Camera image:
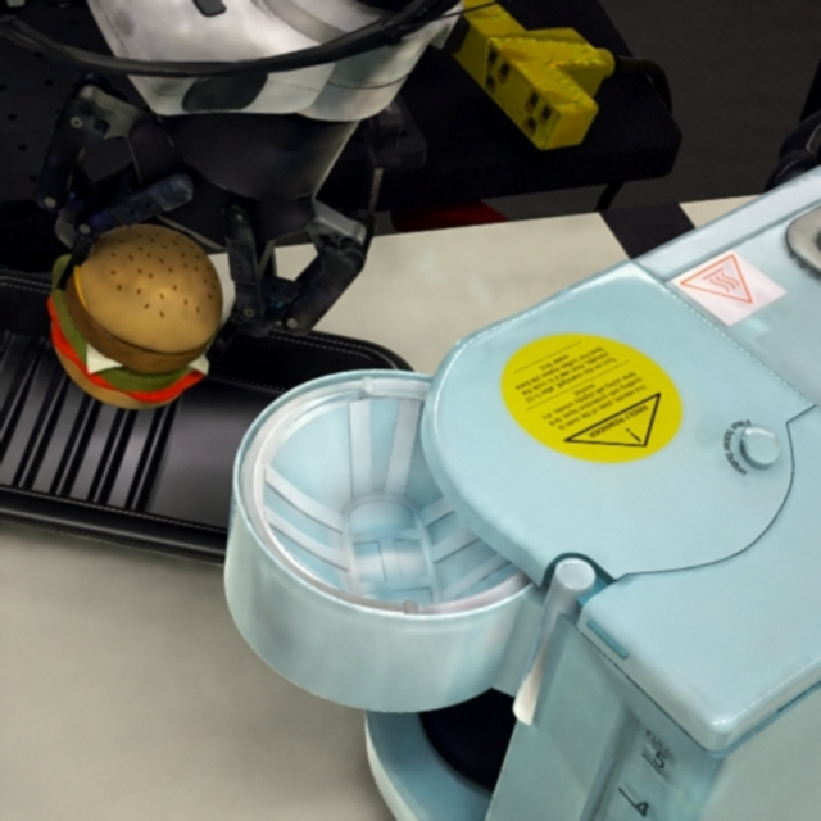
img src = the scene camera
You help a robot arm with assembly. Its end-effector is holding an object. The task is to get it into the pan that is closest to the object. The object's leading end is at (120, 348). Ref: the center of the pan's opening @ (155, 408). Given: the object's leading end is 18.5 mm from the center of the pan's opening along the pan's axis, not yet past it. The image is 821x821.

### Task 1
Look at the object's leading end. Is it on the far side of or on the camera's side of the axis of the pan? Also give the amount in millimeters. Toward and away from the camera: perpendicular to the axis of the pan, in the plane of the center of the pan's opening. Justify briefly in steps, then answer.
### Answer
Lower end at (120, 348), pan at (155, 408)
Gap along the axis ≈ 18.5 mm
Pushed straight in, it lands at (118, 377)
Its miss has a component of 28.6 px away from the camera
Scale that way ≈ 1.52 px/mm
Offset = 28.6 / 1.52 = 18.8 mm
=> far side, 18.8 mm

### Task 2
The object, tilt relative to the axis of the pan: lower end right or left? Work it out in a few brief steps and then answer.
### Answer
Lower end at (120, 348)
50 mm back along its center line: (156, 283)
If it were straight, that would be at (124, 266)
The difference has a component of 32.7 px right
At about 2.29 px/mm, that's 32.7 / 2.29 = 14.3 mm
Its top leans asin(14.3 / 50) = 17° that way, so its lower end points left
=> left

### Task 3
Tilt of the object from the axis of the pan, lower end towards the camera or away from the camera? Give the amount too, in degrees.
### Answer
away, 8 deg

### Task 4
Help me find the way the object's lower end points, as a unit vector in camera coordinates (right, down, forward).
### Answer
[-0.42, 0.55, 0.72]

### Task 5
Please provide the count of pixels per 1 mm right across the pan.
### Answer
2.2

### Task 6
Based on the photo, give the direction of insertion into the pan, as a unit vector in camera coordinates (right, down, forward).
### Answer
[-0.14, 0.70, 0.70]

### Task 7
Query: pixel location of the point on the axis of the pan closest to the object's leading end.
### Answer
(157, 380)
